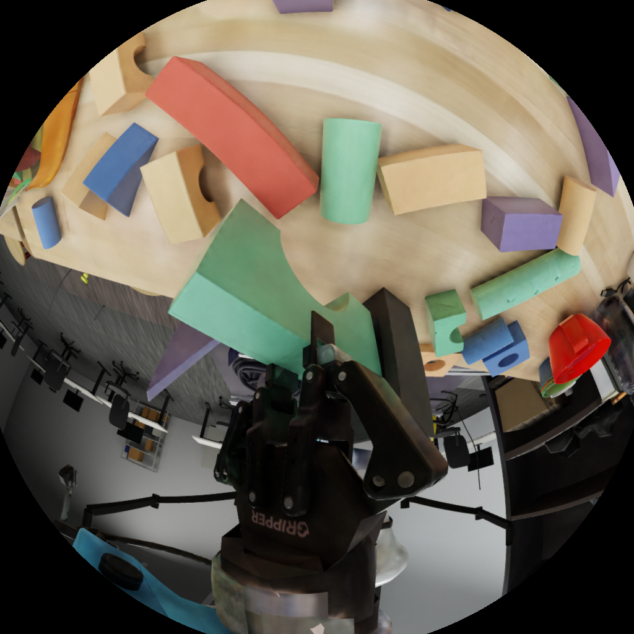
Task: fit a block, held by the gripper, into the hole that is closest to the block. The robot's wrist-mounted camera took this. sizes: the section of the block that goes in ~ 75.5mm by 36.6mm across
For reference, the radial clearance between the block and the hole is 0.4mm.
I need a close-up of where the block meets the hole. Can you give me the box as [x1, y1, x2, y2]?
[140, 160, 440, 460]
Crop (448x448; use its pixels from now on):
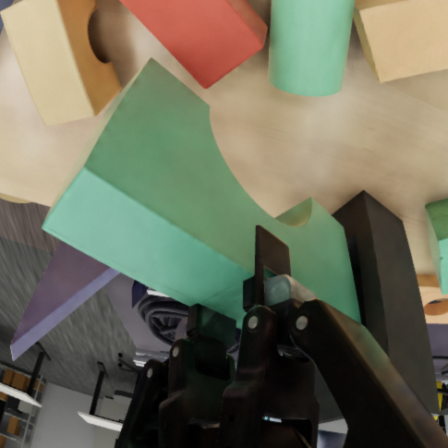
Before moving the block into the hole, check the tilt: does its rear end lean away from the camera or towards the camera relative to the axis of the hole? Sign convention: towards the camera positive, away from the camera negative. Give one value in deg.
13
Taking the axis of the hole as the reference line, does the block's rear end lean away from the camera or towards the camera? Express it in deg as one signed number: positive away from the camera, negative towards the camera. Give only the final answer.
-13
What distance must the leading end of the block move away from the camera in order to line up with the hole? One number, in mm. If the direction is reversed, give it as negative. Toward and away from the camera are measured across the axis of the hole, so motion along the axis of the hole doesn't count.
0
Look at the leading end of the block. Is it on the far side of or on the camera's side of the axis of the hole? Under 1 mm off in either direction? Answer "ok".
ok
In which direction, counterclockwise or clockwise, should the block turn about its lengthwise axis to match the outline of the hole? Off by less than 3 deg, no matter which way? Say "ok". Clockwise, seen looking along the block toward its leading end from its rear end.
ok
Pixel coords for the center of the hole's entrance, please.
(338, 295)
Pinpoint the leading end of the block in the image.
(327, 288)
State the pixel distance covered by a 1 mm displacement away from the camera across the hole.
1.0
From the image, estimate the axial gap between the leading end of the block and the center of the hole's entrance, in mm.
10 mm
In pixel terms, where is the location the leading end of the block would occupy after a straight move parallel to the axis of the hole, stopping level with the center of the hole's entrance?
(339, 294)
